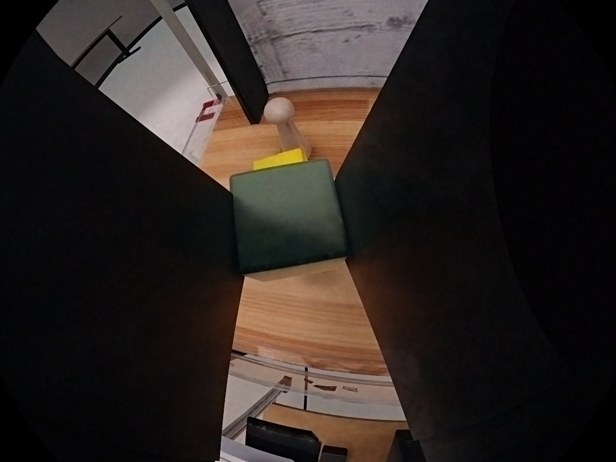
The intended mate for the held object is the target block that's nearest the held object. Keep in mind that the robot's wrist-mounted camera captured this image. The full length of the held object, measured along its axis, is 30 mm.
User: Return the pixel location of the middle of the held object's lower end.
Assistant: [293, 238]

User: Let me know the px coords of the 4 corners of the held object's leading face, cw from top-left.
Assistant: [252, 209], [323, 197], [339, 269], [261, 282]

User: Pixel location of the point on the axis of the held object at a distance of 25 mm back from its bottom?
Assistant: [287, 216]

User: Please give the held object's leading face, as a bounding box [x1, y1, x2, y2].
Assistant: [252, 197, 339, 282]

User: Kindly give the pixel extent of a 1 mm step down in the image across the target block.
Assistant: 1.9

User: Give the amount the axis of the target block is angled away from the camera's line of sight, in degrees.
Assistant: 30°

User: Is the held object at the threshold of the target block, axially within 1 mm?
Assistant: no

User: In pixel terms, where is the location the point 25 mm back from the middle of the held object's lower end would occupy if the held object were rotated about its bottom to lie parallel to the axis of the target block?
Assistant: [270, 215]

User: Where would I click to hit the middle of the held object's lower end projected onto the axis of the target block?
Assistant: [272, 188]

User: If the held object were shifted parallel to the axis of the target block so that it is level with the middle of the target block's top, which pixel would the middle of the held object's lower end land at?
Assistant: [302, 246]

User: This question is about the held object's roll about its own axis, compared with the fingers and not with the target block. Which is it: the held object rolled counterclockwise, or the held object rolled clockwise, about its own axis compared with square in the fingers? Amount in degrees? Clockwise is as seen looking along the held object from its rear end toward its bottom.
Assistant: counterclockwise, 2°

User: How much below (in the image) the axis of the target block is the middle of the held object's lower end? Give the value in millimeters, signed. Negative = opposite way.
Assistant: 22.1

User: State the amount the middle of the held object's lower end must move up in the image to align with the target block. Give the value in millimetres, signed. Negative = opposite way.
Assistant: 22.1

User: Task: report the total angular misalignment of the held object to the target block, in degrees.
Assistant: 11°
